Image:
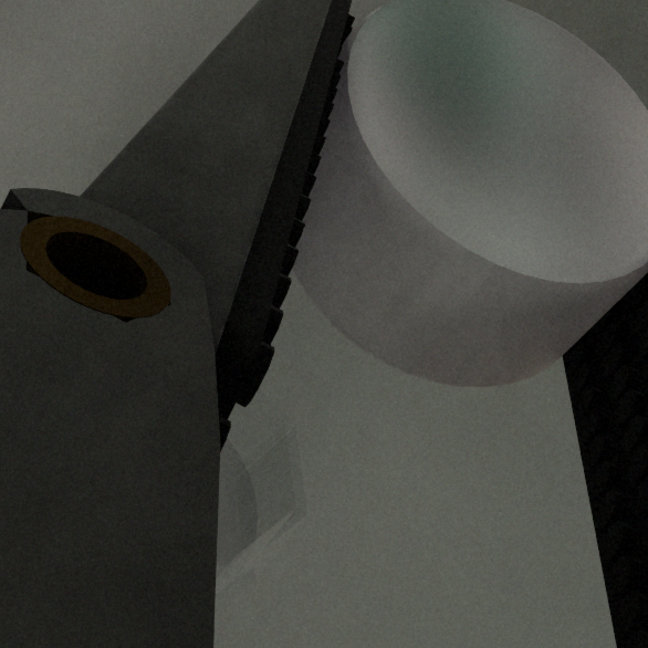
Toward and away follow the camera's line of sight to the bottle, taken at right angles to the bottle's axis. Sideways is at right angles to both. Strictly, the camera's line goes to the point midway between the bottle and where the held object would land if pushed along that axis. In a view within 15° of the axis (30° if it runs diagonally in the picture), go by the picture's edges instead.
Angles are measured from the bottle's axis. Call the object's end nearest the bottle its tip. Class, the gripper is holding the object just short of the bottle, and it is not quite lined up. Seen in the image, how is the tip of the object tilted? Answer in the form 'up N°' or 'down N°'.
down 6.0°
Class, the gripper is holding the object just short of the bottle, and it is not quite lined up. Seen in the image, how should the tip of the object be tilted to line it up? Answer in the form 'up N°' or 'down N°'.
up 6.0°
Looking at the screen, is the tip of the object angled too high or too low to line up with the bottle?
Too low
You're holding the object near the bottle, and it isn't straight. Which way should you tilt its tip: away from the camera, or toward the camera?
toward
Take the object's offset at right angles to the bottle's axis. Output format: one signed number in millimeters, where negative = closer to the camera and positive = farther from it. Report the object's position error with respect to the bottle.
9.2
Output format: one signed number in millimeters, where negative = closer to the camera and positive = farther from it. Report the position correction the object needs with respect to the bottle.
-9.2
